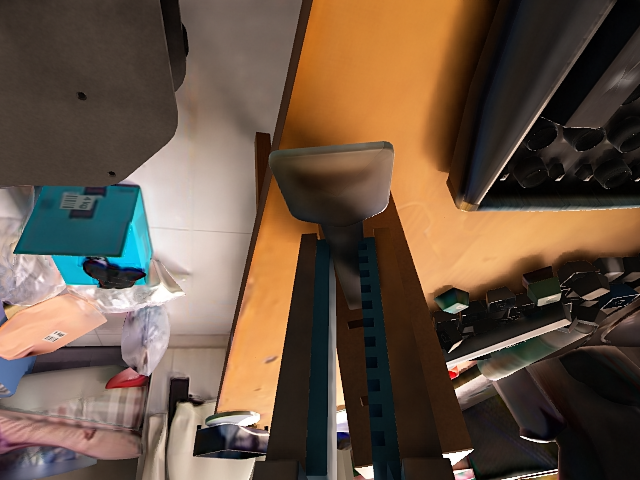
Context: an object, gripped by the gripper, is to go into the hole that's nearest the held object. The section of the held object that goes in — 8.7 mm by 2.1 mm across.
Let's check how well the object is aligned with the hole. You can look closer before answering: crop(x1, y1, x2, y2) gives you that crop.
crop(290, 220, 440, 370)
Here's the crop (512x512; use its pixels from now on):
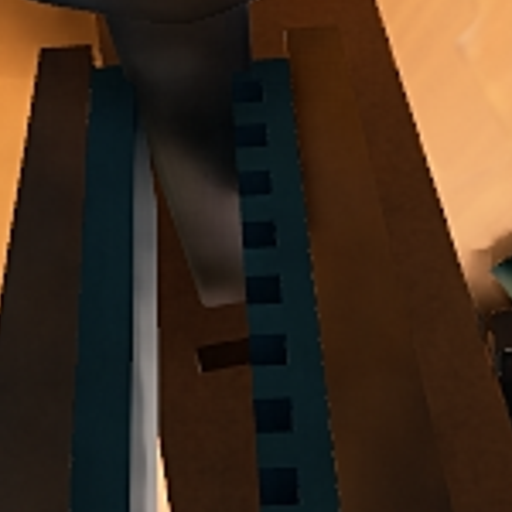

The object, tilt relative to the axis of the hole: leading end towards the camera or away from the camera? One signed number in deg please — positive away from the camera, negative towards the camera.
-3

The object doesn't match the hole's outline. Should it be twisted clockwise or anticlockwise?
anticlockwise

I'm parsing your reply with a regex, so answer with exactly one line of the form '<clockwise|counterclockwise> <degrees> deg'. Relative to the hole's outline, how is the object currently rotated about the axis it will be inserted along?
clockwise 7 deg

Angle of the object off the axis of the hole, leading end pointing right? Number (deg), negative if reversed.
-1

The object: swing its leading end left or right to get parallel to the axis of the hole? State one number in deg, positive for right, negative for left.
1

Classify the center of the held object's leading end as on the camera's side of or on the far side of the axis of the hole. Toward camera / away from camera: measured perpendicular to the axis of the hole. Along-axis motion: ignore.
Camera's side

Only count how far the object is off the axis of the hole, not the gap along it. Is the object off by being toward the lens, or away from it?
Toward the lens, 3 mm.

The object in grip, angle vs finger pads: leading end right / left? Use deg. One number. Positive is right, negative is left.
2
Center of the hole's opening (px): [242, 351]
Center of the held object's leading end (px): [231, 297]
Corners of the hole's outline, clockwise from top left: [194, 347], [286, 330], [291, 356], [198, 373]
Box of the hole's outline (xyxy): [194, 330, 291, 373]
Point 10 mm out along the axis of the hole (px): [234, 309]
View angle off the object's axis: 28 deg
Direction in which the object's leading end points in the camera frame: [0.16, 0.61, 0.78]

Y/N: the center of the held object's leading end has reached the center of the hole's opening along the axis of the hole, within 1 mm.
No
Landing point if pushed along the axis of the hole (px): [247, 376]
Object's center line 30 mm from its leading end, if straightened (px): [195, 110]
